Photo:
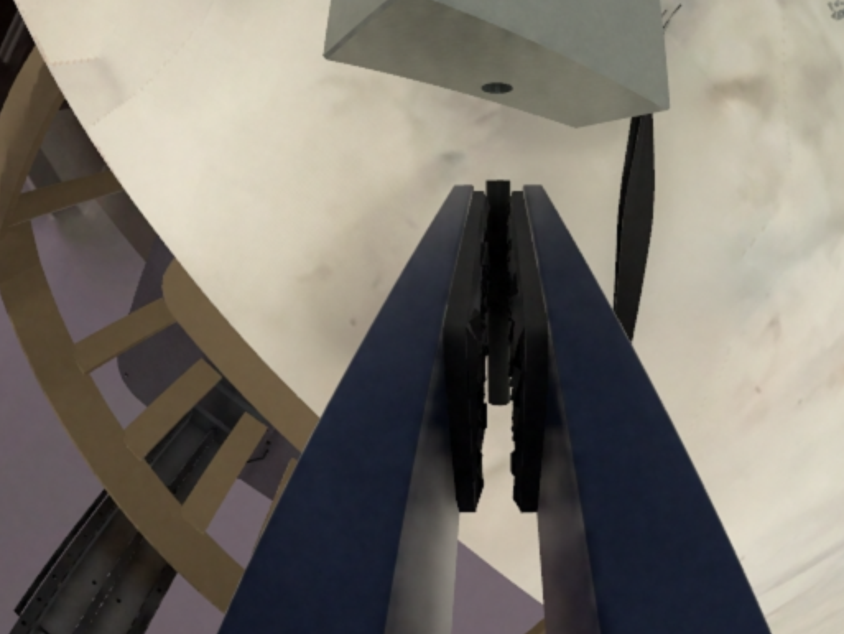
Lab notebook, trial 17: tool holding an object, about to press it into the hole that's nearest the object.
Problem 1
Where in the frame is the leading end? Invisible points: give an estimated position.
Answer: (498, 180)
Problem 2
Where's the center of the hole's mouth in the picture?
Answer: (497, 88)
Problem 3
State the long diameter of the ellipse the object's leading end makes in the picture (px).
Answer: 25 px
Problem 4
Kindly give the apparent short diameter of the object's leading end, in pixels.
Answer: 1 px
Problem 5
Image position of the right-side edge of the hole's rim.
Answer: (513, 88)
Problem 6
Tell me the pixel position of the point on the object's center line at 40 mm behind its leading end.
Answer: (499, 378)
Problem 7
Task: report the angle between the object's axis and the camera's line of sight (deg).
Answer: 88°
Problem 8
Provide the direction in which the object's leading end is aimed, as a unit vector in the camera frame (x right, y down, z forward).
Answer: [0.00, -0.98, -0.17]
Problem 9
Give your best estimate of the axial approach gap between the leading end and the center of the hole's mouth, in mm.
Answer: 16 mm
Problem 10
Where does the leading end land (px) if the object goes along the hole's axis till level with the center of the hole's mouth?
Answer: (498, 102)
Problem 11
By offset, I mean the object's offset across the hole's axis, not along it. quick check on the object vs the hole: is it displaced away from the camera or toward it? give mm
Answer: away from the camera, 8 mm
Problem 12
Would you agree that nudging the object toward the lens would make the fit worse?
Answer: No
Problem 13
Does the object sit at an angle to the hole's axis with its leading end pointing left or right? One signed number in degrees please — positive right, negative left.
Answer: -1
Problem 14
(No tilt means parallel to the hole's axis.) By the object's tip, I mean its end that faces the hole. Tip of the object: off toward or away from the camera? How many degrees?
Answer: Toward, 8°
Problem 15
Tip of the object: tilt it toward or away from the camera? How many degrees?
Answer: Away, 8°
